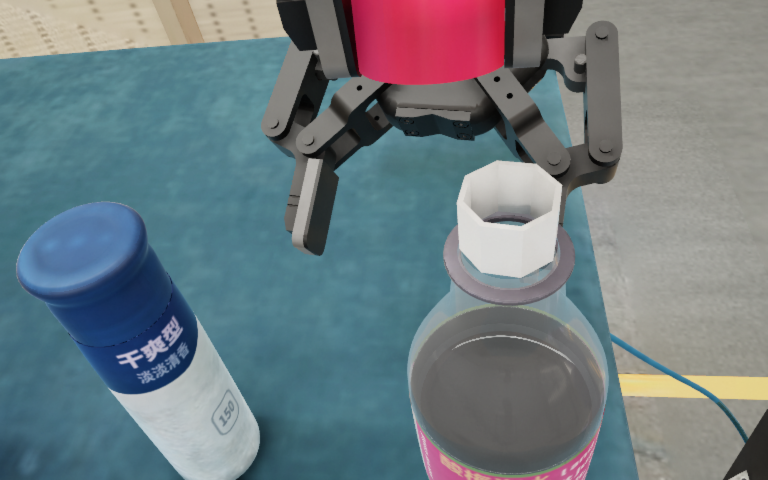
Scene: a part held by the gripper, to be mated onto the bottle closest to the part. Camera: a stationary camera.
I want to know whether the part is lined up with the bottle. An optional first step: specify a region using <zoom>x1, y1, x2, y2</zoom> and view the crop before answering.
<zoom>240, 0, 640, 400</zoom>
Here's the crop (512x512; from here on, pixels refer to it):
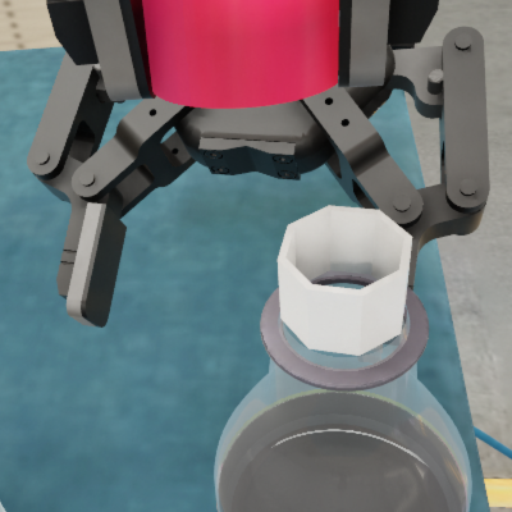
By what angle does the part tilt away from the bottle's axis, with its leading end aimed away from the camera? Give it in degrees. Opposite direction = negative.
-15
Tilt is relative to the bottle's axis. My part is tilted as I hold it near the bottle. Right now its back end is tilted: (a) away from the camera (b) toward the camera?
a
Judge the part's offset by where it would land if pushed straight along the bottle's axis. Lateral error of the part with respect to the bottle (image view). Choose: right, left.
Left
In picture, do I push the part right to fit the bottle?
Yes
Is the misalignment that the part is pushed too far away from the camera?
Yes
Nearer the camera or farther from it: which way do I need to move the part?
Nearer the camera.
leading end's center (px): (245, 78)
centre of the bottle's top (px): (344, 248)
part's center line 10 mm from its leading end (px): (242, 12)
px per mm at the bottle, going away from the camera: 3.8
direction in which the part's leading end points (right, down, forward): [0.09, 0.85, 0.51]
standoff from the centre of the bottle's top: 33 mm
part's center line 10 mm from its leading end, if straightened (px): (241, 18)
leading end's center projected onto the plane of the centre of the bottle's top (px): (258, 235)
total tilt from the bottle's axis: 15°
